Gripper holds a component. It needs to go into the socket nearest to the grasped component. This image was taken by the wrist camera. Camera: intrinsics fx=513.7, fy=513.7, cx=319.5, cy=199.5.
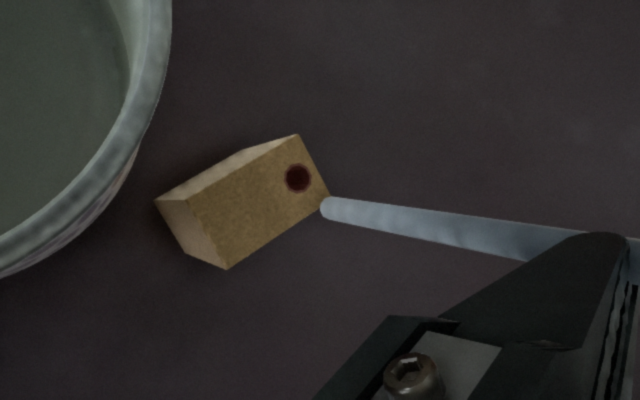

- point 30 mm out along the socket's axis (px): (354, 172)
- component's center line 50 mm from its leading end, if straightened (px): (450, 209)
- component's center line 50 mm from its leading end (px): (463, 231)
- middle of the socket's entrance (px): (297, 178)
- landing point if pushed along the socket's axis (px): (327, 207)
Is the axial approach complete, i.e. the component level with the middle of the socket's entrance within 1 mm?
yes
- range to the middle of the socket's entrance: 13.9 cm
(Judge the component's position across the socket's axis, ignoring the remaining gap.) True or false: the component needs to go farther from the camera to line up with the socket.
False
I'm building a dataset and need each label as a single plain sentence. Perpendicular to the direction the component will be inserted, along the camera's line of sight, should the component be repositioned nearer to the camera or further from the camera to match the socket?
It should be repositioned nearer to the camera.
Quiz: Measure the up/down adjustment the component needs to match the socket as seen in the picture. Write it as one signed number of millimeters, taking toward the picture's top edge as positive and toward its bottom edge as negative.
+8.3 mm
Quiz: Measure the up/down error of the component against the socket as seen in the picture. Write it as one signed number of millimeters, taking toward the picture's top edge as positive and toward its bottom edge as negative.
-8.3 mm
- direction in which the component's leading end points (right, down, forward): [-0.51, -0.08, 0.86]
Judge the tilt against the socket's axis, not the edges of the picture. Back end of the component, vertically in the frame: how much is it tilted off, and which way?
5°, down
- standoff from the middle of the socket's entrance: 0.9 mm
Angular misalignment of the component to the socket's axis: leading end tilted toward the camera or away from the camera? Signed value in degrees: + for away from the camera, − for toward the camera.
-4
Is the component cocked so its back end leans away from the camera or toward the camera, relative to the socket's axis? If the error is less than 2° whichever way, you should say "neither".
away
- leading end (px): (328, 207)
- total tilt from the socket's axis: 6°
